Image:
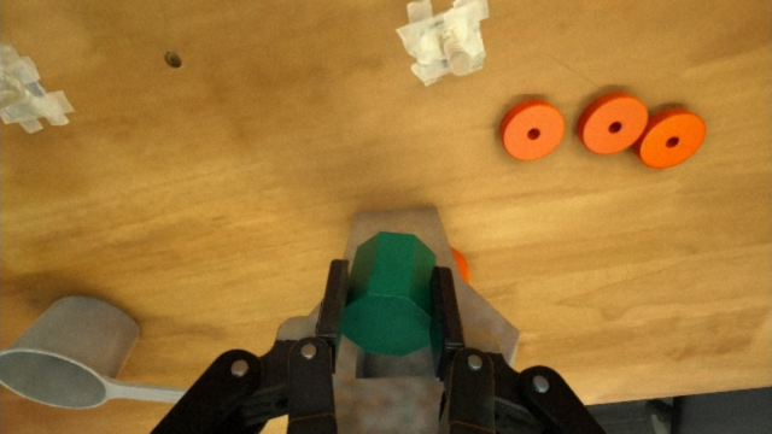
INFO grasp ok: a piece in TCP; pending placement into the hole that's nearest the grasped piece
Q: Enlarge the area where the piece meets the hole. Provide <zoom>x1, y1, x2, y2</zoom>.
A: <zoom>290, 214, 510, 434</zoom>
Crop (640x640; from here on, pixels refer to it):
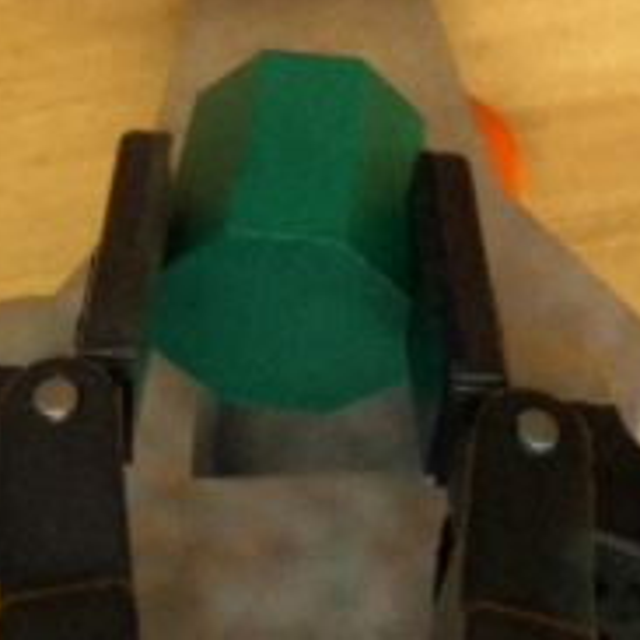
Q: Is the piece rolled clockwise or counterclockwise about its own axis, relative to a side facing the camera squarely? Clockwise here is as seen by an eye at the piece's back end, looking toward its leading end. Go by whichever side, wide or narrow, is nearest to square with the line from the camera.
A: clockwise
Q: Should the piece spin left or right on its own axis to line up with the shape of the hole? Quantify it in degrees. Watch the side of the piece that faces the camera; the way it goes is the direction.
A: 6 degrees right
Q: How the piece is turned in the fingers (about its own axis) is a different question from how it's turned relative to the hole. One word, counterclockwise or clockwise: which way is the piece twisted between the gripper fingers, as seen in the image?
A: clockwise
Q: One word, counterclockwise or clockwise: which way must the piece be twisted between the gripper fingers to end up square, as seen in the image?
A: counterclockwise
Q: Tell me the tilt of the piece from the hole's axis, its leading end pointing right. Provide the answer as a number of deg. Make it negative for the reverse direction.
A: -7
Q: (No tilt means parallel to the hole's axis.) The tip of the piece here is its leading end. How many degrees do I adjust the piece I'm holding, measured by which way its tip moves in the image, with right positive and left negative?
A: 7°
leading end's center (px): [289, 305]
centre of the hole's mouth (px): [318, 358]
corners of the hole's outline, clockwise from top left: [206, 268], [426, 256], [454, 467], [190, 479]
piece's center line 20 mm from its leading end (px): [294, 220]
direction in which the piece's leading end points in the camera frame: [-0.03, 0.80, 0.59]
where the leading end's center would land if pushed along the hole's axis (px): [296, 358]
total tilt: 7 degrees
